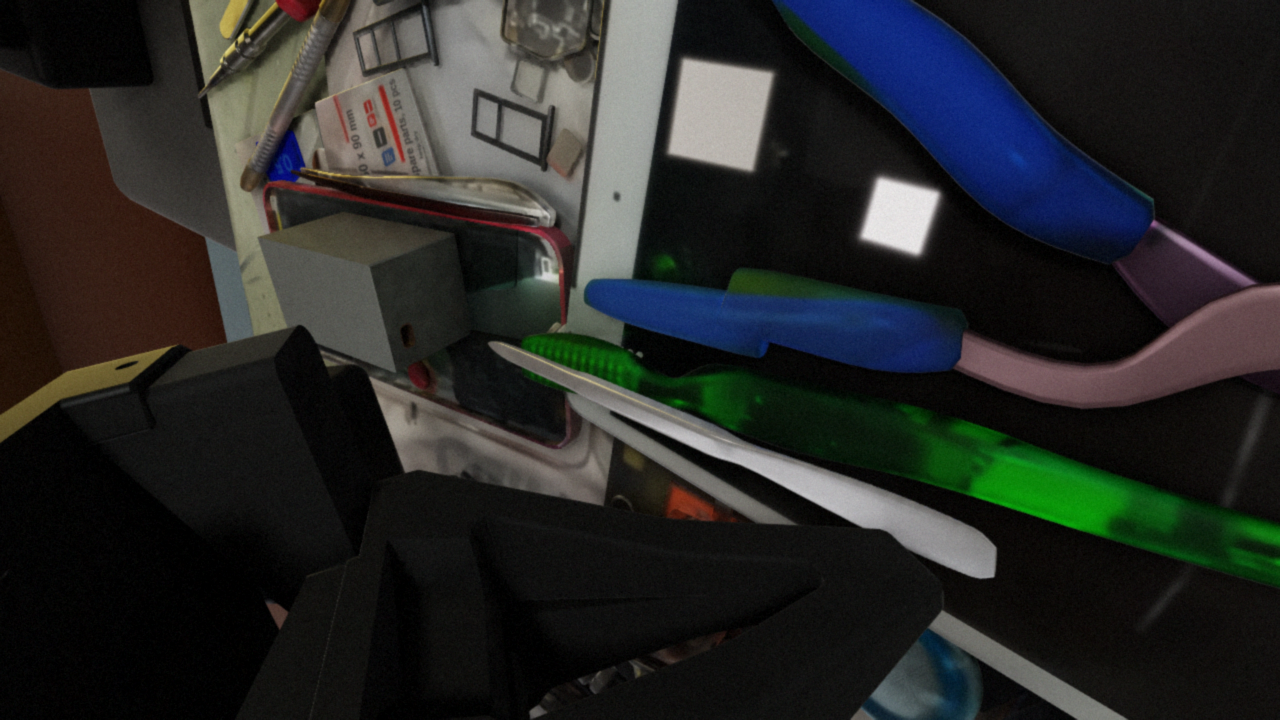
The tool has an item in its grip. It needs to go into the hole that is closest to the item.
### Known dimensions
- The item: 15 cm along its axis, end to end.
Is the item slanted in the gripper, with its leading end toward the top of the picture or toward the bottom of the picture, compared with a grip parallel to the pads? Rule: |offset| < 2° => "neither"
neither

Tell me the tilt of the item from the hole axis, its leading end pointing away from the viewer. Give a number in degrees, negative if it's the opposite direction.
18

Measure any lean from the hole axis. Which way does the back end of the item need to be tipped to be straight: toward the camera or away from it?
The back end needs to be tipped away from the camera.

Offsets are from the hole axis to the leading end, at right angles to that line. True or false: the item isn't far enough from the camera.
False

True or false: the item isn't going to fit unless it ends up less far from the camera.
True

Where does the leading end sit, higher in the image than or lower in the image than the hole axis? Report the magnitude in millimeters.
higher, 5.3 mm

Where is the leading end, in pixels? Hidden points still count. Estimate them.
(488, 343)

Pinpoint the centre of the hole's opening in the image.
(407, 335)

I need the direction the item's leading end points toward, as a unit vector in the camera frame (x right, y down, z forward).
[-0.62, -0.21, 0.75]

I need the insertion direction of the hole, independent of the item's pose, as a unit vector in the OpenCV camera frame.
[-0.83, -0.23, 0.52]

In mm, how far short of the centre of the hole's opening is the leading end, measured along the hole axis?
30.6 mm

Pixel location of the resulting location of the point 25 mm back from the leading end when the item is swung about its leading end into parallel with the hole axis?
(551, 362)

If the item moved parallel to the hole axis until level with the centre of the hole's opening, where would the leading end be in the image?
(422, 323)

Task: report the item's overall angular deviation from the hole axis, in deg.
18°
